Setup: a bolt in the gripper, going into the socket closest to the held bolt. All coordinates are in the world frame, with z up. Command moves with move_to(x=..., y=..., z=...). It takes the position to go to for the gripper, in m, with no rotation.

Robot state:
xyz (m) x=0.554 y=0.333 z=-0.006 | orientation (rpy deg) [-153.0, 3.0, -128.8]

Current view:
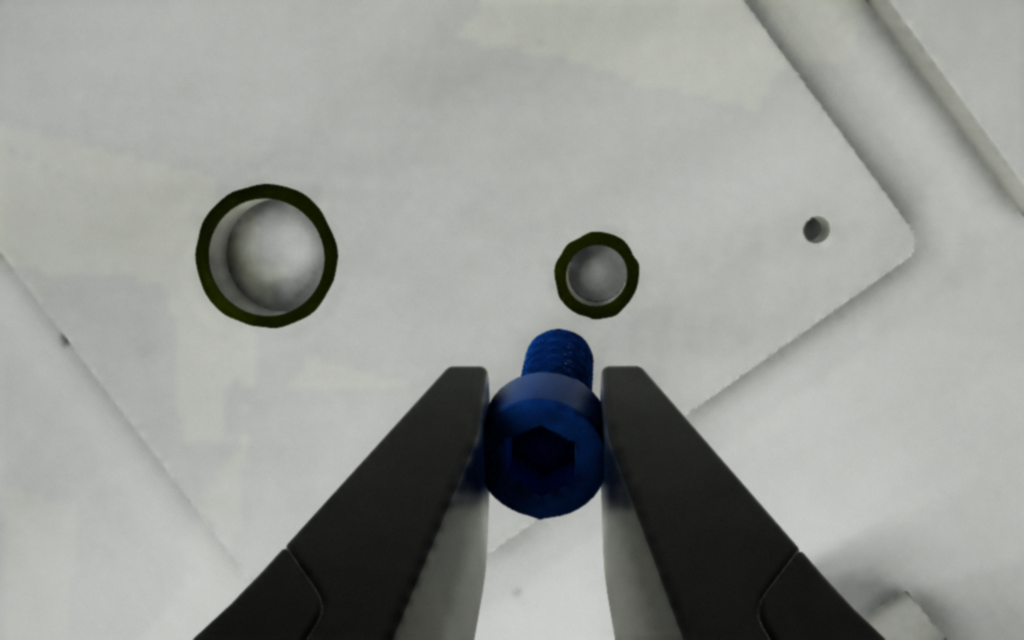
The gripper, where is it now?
x=0.554 y=0.333 z=-0.006
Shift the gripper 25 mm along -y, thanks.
move_to(x=0.554, y=0.308, z=-0.006)
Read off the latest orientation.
[-153.0, 3.0, -128.8]
